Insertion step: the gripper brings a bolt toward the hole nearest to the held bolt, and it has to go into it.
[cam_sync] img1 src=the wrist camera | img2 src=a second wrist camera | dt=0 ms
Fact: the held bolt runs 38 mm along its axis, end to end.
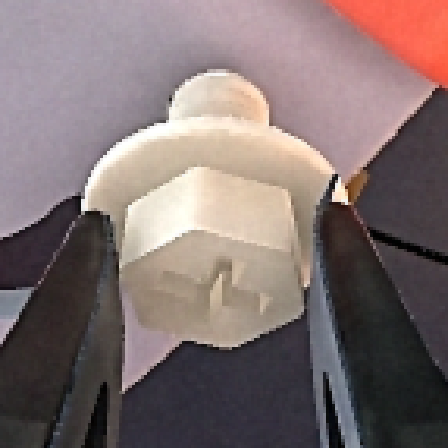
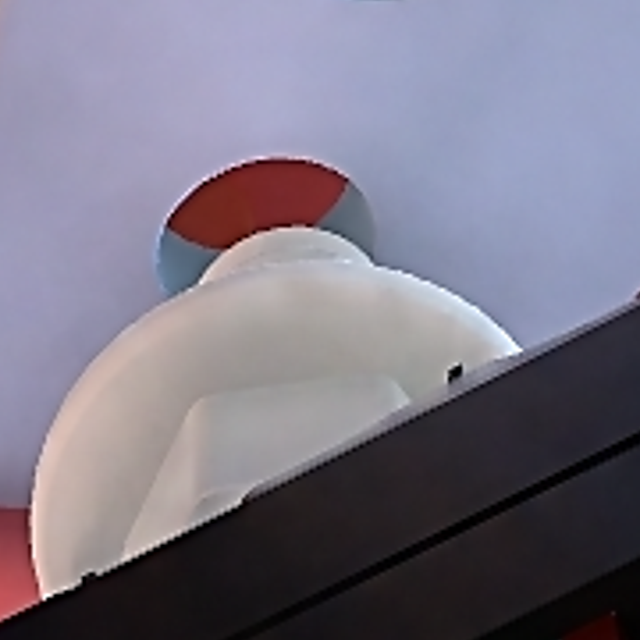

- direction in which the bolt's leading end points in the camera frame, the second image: [-0.15, -0.25, 0.96]
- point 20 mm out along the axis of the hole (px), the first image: (211, 178)
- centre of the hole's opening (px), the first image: (215, 119)
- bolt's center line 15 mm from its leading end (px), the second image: (300, 411)
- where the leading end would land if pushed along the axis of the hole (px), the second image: (286, 283)
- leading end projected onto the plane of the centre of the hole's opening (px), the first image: (217, 97)
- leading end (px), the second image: (290, 301)
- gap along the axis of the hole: 2 mm
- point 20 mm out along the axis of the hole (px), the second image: (314, 447)
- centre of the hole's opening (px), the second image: (267, 247)

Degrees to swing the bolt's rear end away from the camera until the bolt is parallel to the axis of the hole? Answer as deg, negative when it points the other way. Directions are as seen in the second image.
+14

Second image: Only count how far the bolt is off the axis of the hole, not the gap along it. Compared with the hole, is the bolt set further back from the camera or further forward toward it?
Further back

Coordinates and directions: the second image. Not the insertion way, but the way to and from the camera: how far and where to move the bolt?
4 mm closer to the camera
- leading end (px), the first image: (217, 102)
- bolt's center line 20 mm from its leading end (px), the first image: (213, 191)

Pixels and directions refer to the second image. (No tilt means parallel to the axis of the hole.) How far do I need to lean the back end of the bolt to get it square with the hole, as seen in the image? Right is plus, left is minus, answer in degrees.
4°

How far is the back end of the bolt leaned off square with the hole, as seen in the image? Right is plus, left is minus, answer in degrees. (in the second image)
-4°

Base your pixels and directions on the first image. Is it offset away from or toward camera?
Toward

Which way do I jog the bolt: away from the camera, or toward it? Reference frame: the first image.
away
